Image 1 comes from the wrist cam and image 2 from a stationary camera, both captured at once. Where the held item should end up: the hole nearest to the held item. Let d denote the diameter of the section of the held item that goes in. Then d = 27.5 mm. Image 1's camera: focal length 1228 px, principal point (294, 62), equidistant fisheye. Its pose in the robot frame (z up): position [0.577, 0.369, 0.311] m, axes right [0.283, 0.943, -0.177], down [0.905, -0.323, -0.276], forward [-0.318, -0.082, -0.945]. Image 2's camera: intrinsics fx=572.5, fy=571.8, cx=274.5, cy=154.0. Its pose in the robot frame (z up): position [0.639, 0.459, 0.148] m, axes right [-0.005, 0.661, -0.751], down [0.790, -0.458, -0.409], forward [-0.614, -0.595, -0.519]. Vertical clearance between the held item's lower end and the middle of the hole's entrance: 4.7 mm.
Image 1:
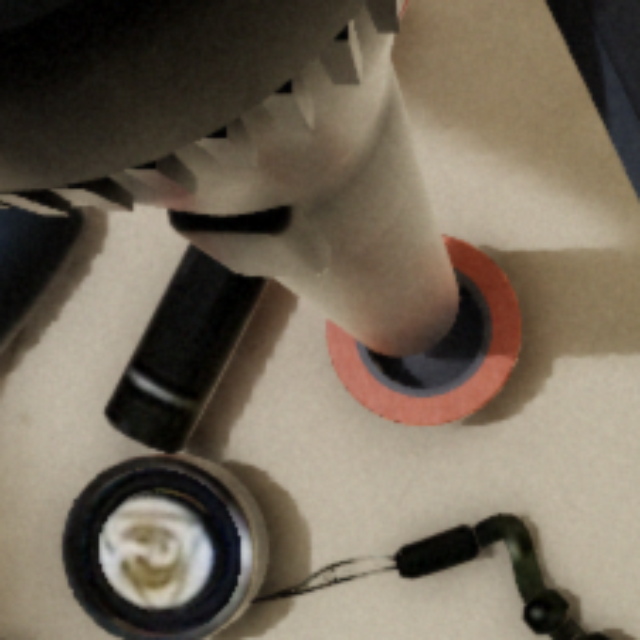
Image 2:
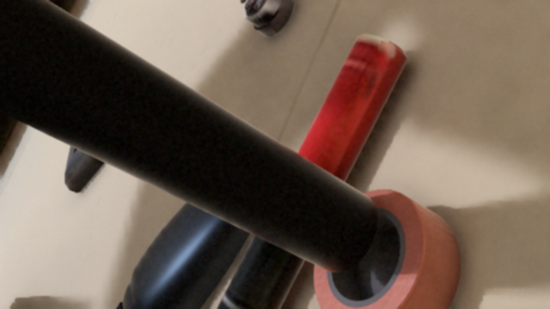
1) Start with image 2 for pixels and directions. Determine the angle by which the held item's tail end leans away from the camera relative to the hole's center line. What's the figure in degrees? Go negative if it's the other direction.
1
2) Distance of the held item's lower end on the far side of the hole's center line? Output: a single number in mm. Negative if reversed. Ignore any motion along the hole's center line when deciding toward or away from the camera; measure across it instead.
7
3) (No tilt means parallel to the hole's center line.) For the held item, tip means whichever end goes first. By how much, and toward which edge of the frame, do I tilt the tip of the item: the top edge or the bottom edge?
2° toward the top edge
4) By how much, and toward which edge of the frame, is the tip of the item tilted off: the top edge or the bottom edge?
2° toward the bottom edge
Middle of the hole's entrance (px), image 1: (423, 328)
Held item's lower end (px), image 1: (400, 299)
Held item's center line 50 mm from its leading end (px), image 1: (378, 268)
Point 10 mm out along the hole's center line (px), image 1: (419, 326)
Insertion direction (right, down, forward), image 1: [0.18, 0.28, 0.94]
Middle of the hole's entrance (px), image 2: (363, 256)
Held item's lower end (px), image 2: (346, 232)
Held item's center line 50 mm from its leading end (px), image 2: (226, 166)
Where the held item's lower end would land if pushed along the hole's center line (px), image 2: (355, 237)
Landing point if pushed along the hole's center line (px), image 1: (402, 300)
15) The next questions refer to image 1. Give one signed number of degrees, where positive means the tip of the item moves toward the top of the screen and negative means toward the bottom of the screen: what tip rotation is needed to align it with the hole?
2
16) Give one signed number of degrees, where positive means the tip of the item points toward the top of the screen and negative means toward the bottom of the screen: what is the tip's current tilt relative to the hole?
-2
